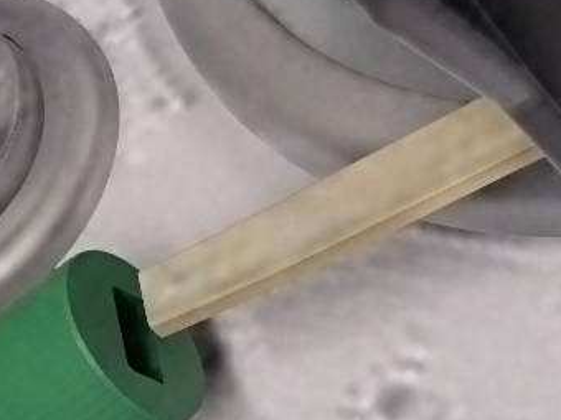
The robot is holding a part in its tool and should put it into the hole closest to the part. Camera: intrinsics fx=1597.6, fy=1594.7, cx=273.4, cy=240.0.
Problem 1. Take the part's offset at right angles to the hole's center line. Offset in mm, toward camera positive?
1.8 mm
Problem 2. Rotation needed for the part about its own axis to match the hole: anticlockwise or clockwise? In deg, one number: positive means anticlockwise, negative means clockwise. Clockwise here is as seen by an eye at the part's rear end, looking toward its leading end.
+2
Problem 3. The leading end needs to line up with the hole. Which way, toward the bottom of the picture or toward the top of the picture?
Down
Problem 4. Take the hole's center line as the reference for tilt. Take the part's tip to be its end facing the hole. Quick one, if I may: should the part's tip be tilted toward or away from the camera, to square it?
Away
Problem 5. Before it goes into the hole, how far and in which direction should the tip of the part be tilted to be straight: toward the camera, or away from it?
9° away from the camera
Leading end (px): (149, 304)
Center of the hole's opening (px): (137, 334)
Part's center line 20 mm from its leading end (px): (315, 221)
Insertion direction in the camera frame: [-0.76, 0.53, 0.38]
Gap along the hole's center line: 4.1 mm
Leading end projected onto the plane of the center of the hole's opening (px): (121, 324)
